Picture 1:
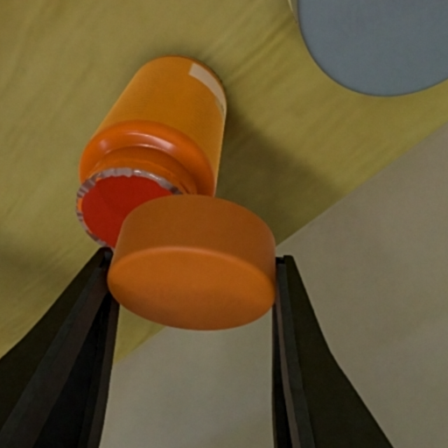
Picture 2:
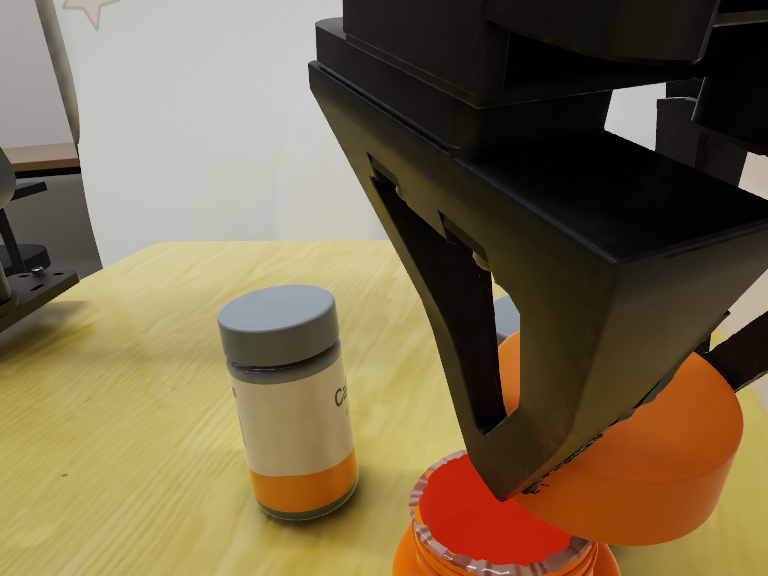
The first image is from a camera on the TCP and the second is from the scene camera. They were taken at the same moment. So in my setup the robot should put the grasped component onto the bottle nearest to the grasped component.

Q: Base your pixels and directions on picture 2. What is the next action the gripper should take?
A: Swing the grasped component's tail end 6.3° to the left and 8.6° away from the viewer, pivoting on its leading end. Shift the grasped component 19.8 mm to the left and 11.5 mm toward the viewer. Then push it straight on.
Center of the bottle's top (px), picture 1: (134, 218)
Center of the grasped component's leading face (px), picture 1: (198, 245)
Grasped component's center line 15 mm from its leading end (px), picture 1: (192, 286)
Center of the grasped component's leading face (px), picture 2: (594, 446)
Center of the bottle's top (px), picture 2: (500, 500)
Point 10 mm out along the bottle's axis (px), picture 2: (499, 462)
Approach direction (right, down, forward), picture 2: [0.09, 0.93, 0.36]
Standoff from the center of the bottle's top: 7.6 mm
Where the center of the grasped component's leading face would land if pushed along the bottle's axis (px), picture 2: (593, 474)
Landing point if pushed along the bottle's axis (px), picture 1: (200, 229)

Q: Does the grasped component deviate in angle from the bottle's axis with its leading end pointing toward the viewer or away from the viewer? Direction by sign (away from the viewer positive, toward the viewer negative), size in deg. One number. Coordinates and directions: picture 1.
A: -10.4

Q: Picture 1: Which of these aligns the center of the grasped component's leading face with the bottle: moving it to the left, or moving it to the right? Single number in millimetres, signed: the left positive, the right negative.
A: 22.7

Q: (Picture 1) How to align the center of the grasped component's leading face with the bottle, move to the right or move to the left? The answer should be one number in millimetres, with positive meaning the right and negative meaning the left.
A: -22.7
